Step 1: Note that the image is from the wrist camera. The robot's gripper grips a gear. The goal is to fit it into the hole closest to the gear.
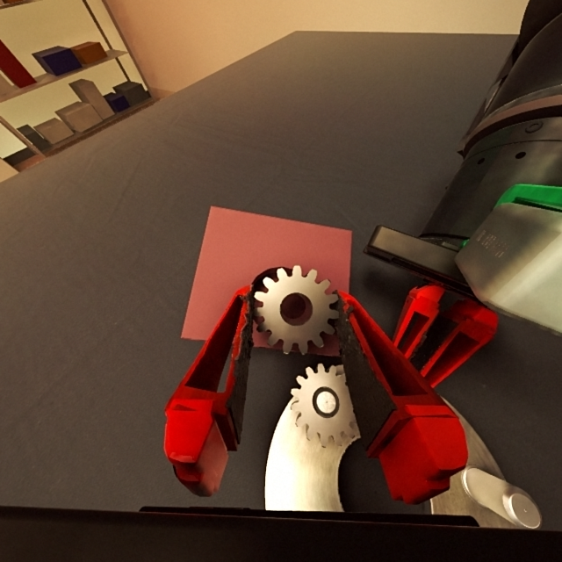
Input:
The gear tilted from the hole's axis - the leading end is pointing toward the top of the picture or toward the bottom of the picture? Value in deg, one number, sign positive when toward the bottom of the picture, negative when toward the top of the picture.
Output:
-7

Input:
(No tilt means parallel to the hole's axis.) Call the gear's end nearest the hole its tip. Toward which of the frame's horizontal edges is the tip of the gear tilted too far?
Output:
Toward the top edge

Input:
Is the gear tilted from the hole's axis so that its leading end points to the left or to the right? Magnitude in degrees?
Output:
right, 7°

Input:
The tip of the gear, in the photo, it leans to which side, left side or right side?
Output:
right

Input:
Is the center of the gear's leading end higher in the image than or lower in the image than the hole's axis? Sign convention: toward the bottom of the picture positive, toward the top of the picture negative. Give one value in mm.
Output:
4.7

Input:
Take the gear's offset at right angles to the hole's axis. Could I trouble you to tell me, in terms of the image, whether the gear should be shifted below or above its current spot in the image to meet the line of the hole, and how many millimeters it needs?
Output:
Above, 4.7 mm

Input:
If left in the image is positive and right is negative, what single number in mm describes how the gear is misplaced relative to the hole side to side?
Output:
-6.4 mm

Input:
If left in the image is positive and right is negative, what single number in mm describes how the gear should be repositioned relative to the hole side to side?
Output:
+6.4 mm

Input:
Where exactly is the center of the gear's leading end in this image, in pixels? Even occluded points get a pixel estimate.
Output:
(293, 306)

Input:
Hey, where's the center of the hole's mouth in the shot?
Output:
(281, 299)

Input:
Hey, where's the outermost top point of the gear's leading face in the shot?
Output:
(292, 271)

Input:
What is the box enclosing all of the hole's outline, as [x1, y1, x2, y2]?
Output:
[247, 266, 314, 334]

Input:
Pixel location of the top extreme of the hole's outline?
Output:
(281, 266)

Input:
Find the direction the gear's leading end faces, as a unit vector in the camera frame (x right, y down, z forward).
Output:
[0.01, 0.08, 1.00]

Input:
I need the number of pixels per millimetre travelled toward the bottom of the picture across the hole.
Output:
1.5

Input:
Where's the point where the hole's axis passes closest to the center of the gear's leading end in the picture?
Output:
(282, 298)

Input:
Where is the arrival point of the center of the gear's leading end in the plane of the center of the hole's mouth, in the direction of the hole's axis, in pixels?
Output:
(291, 307)

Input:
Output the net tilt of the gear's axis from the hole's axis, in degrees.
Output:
10°
